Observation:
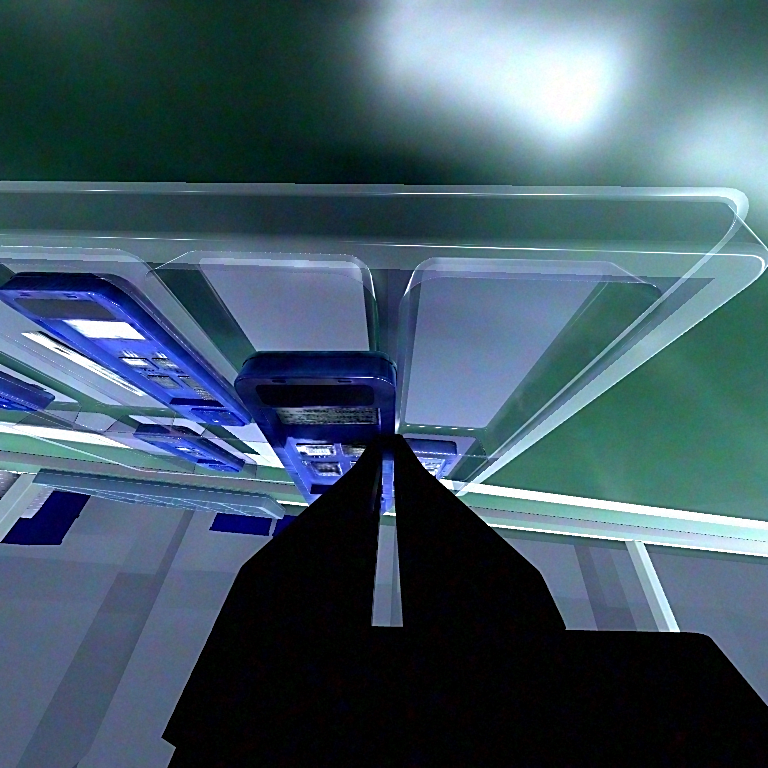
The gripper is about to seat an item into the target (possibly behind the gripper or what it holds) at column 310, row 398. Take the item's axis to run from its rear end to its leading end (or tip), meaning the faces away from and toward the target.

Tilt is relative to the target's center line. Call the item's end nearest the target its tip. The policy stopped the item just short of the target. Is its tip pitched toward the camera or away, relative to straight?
Its tip is pitched away from the camera.

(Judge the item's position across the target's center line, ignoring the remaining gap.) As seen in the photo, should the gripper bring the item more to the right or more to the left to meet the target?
It should bring it more to the left.

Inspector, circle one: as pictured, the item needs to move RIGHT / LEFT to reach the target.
Left

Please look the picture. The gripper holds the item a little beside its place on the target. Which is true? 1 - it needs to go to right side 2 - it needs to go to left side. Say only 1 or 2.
2
